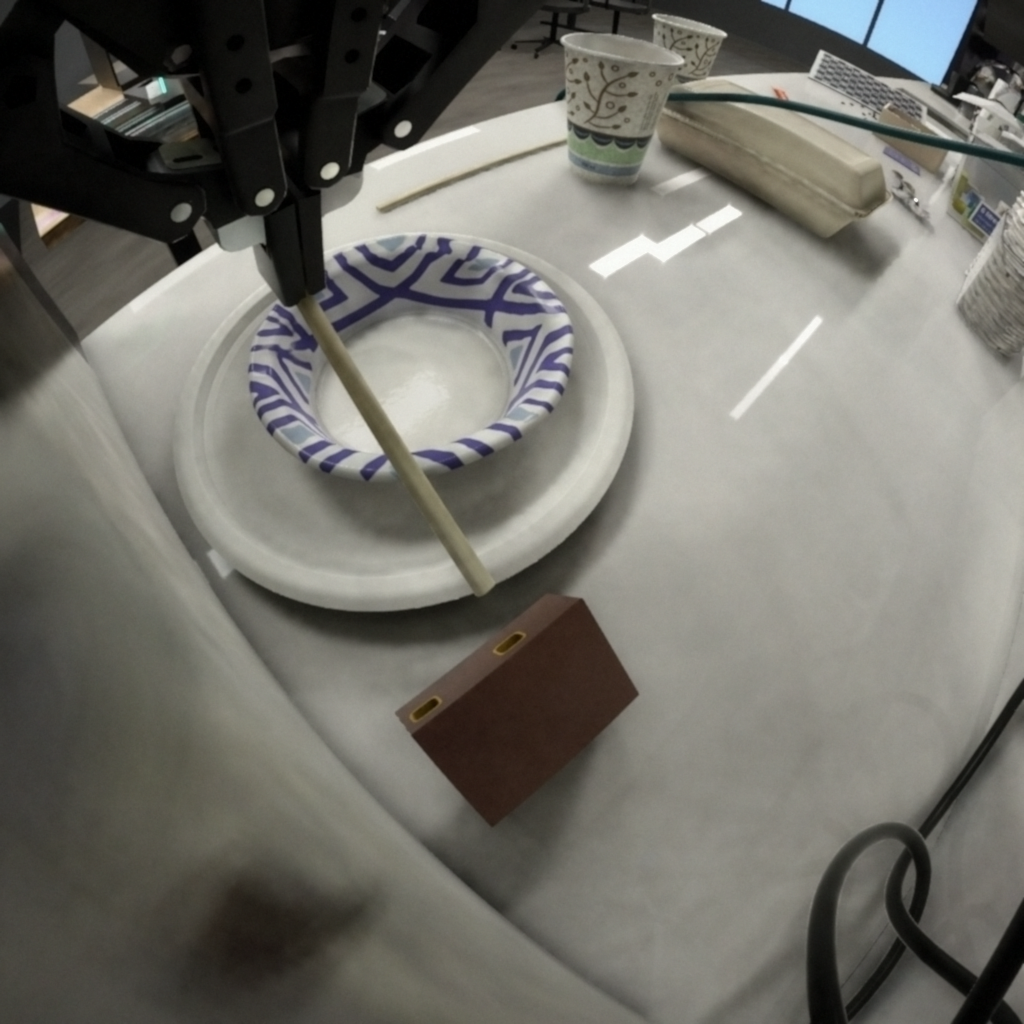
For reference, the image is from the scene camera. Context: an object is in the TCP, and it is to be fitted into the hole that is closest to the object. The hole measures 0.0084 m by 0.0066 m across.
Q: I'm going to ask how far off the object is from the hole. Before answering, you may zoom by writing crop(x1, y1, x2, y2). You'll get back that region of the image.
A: crop(390, 490, 570, 670)
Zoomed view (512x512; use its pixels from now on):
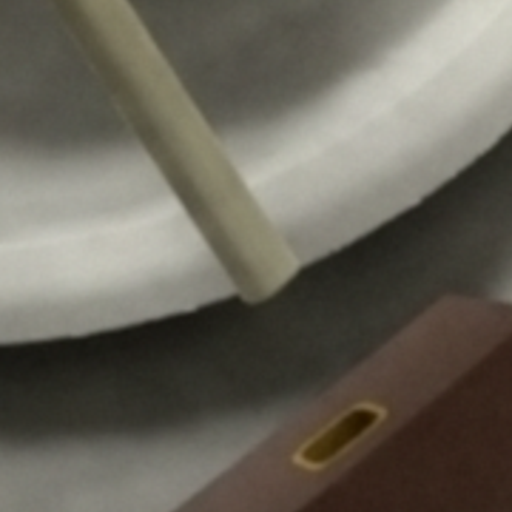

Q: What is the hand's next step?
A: Turn the object 19.9° clockwise, as seen from its back end. Move the object 2.8 mm left and 4.0 mm to the near side. Then push it straight in.

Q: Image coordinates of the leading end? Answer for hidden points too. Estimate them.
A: (273, 285)

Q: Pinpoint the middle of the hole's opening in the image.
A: (339, 435)

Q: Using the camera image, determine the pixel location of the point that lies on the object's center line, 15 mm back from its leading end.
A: (192, 162)

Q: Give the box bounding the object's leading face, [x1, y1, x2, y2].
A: [247, 266, 300, 305]

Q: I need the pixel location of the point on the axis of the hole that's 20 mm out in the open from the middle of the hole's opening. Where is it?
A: (233, 274)

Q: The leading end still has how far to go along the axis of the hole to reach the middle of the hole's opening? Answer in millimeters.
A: 15.7 mm

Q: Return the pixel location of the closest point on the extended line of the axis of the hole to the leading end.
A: (256, 310)

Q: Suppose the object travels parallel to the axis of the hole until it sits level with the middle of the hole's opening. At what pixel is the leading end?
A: (354, 408)
